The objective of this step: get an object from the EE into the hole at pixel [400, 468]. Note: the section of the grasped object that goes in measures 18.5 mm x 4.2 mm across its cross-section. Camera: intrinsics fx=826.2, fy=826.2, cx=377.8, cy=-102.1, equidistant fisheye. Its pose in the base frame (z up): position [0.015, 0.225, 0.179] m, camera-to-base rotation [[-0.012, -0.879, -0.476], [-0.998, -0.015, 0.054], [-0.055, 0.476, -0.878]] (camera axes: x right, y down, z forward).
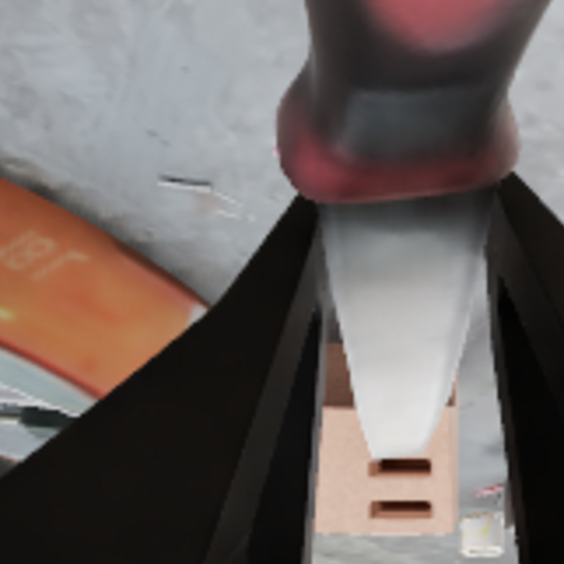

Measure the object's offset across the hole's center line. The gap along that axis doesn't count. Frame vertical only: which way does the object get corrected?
Toward the bottom
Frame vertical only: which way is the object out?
Toward the top
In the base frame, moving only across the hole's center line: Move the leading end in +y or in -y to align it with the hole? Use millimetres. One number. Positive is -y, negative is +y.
0
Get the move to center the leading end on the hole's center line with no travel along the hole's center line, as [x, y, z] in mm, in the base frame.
[-3.2, 0.5, 6.4]
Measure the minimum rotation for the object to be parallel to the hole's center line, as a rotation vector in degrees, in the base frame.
[-2, -14, 6]
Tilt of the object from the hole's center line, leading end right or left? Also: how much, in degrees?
7 degrees left
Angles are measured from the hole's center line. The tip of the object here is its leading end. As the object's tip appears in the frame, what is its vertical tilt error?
Tip tilted down
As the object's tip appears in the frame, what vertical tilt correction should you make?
Tip tilted up
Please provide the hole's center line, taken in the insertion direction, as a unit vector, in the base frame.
[-0.89, -0.10, -0.45]
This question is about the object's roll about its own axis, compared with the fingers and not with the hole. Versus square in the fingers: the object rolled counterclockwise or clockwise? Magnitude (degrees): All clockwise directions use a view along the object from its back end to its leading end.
8 degrees counterclockwise
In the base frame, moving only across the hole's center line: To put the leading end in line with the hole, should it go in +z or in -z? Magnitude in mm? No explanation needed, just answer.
6 mm +z
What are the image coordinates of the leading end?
[397, 451]
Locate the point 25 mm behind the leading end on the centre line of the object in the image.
[398, 437]
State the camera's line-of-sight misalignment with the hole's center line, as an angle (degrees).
8
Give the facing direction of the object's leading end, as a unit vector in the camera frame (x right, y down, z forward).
[0.01, 0.75, 0.66]
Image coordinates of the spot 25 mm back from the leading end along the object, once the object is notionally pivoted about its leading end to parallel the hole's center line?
[387, 456]
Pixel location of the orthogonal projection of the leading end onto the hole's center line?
[395, 472]
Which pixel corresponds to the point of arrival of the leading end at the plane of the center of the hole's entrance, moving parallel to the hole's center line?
[402, 449]
